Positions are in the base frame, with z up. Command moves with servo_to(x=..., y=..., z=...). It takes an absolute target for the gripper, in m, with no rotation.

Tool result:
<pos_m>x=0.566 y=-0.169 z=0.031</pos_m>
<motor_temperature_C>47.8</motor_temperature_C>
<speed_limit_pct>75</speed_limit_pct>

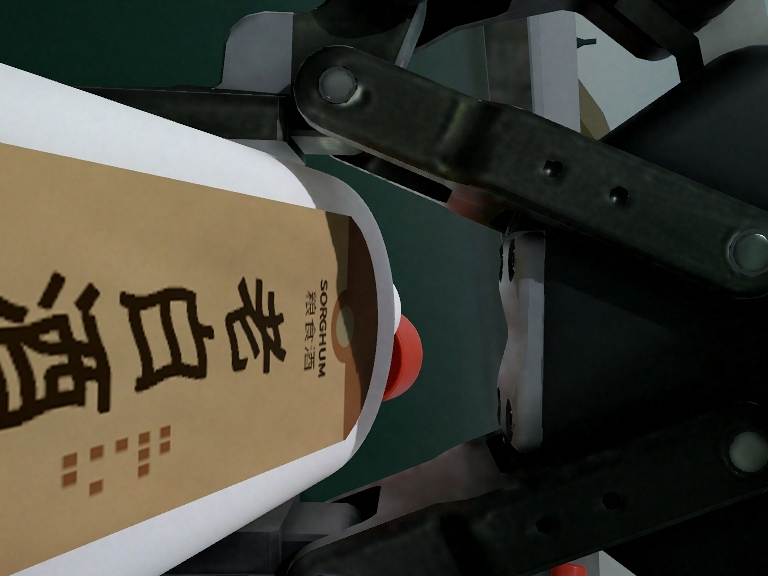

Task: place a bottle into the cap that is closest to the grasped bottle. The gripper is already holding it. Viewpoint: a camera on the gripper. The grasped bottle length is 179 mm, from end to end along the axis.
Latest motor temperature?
47.8 C

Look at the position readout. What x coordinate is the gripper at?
0.566 m
